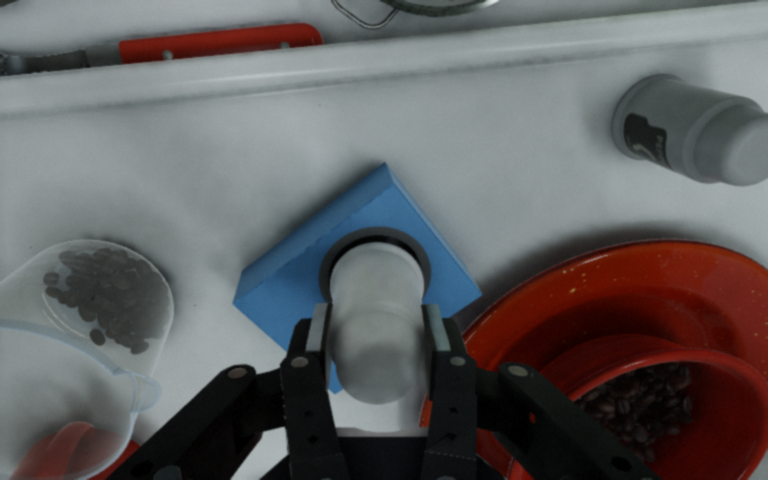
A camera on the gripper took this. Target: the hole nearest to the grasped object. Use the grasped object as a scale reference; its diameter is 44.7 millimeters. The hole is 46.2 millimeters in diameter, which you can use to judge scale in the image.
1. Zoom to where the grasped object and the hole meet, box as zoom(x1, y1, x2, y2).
zoom(200, 190, 490, 480)
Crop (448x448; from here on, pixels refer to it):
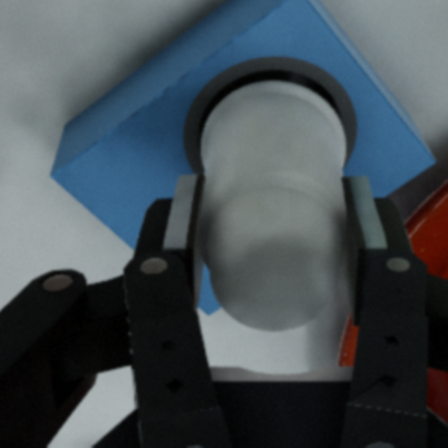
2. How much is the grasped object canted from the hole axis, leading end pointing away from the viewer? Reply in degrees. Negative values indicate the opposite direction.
6
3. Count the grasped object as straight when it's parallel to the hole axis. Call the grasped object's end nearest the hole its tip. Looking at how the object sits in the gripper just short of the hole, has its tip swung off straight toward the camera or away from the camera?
Its tip has swung 6° away from the camera.
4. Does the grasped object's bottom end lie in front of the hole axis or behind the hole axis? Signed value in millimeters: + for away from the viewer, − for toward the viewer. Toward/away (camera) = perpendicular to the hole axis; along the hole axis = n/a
0.7
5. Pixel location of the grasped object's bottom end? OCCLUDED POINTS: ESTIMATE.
(273, 146)
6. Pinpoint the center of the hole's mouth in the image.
(271, 136)
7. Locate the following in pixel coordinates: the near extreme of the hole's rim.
(257, 71)
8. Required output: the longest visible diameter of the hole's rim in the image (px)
146 px
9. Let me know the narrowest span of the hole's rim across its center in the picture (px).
125 px
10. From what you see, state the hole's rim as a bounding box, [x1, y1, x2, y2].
[197, 69, 342, 197]
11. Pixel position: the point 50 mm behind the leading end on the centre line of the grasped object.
(274, 234)
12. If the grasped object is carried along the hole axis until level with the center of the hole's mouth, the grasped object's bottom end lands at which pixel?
(271, 138)
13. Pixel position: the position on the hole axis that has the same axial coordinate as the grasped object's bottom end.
(273, 144)
